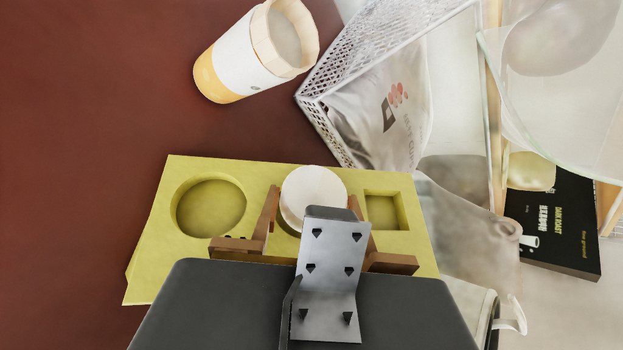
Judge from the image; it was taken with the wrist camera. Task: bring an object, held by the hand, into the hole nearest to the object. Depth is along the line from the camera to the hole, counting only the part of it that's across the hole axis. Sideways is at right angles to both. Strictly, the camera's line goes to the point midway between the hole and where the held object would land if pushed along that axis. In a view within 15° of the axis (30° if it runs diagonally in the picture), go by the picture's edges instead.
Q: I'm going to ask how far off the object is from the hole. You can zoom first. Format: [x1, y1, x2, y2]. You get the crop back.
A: [250, 140, 370, 260]
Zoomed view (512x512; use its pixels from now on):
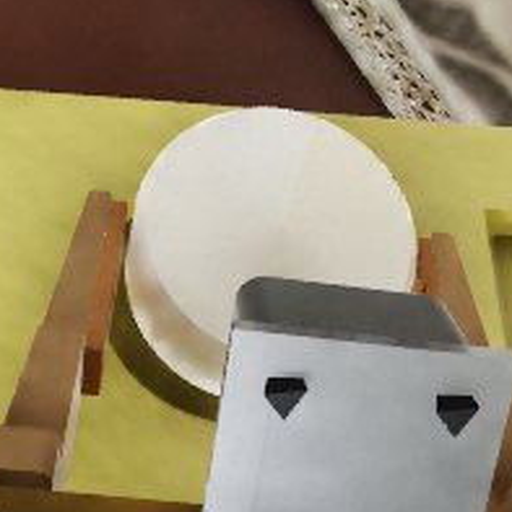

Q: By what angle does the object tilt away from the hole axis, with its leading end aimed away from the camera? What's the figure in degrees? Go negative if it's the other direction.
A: 1

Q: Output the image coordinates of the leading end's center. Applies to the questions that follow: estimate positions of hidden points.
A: [257, 271]

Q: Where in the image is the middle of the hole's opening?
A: [235, 283]

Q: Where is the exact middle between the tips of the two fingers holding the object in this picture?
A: [268, 240]

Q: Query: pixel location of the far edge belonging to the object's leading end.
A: [313, 173]

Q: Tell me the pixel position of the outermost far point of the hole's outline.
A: [296, 179]

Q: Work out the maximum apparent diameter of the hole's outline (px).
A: 278 px

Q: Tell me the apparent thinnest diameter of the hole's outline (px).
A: 257 px

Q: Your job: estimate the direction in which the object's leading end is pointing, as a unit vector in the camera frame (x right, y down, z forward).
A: [-0.19, 0.46, 0.87]

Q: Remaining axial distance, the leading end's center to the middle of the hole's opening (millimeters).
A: 8.7 mm

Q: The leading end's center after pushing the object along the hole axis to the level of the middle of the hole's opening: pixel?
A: [248, 286]
